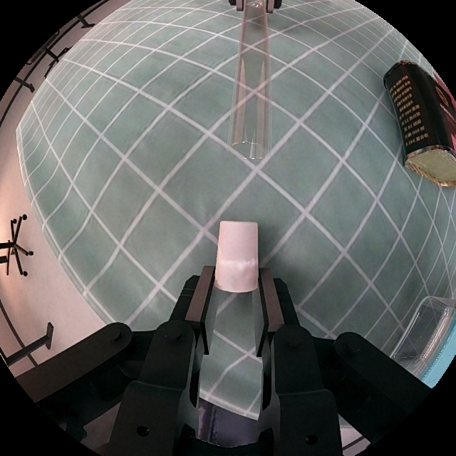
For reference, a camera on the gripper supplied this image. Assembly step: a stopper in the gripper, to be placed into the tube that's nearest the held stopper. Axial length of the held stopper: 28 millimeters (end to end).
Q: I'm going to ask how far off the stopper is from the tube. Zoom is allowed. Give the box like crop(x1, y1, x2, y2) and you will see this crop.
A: crop(130, 90, 380, 340)
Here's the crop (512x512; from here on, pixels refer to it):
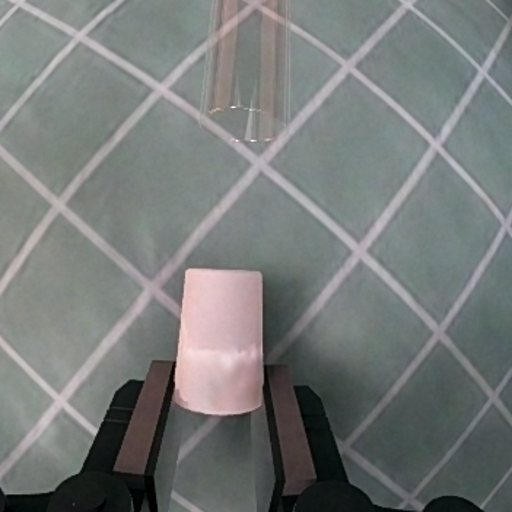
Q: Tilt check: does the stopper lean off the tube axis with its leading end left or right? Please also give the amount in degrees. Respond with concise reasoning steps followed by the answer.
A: Leading end at (223, 270)
20 mm back along its center line: (219, 364)
If it were straight, that would be at (214, 363)
The difference has a component of 4.9 px right
At about 4.68 px/mm, that's 4.9 / 4.68 = 1.0 mm
Its back end leans asin(1.0 / 20) = 3° that way, so its leading end points left
Answer: 3° left
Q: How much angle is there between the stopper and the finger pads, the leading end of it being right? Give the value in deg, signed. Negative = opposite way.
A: 0
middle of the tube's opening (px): (243, 128)
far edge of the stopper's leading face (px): (224, 270)
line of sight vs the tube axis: 67°
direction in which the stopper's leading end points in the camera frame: [0.04, -1.00, -0.02]
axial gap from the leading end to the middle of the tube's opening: 31.3 mm
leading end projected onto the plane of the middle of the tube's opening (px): (235, 128)
